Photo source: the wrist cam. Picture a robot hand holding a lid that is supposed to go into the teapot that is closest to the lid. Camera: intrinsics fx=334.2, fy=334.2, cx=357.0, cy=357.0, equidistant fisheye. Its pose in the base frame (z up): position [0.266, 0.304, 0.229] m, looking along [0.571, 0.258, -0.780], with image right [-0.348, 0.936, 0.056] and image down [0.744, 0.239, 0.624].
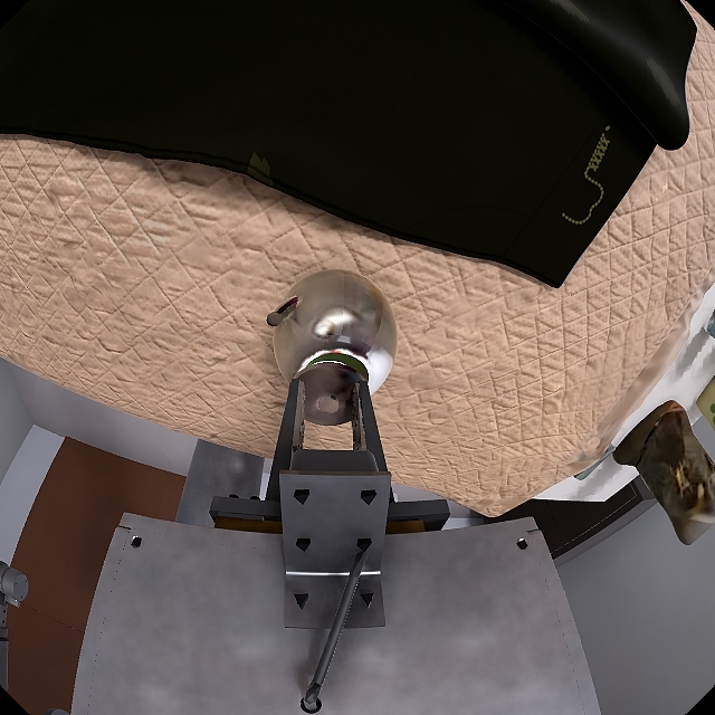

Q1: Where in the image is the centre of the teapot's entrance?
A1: x=335, y=379
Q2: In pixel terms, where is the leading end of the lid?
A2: x=328, y=385
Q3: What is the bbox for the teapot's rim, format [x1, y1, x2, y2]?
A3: [302, 352, 368, 402]
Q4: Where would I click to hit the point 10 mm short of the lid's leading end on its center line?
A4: x=328, y=397
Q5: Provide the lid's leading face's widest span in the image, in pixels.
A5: 60
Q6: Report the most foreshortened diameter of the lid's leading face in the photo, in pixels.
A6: 47
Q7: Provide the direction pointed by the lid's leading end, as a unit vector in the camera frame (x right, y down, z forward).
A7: [-0.06, -0.57, 0.82]
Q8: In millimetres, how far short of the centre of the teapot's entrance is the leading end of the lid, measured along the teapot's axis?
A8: 5.7 mm
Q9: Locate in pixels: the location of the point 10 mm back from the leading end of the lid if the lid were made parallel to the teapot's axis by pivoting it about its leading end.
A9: x=328, y=397
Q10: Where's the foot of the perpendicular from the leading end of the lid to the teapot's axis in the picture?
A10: x=335, y=385
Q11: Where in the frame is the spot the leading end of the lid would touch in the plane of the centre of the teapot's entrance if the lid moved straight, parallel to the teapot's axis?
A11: x=329, y=378
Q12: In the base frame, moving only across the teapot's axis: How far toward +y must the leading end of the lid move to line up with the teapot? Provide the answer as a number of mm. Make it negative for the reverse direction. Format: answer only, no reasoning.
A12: 3.8
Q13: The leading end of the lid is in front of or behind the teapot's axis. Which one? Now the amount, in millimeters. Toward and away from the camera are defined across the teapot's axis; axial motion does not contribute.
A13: 0.1 mm in front
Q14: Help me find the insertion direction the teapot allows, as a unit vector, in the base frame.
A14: [0.00, 0.00, -1.00]
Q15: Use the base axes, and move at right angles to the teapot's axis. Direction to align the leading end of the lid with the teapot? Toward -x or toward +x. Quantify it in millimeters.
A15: 1.1 mm -x
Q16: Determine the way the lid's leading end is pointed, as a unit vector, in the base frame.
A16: [0.07, 0.02, -1.00]
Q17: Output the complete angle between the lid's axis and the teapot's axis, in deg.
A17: 3.9
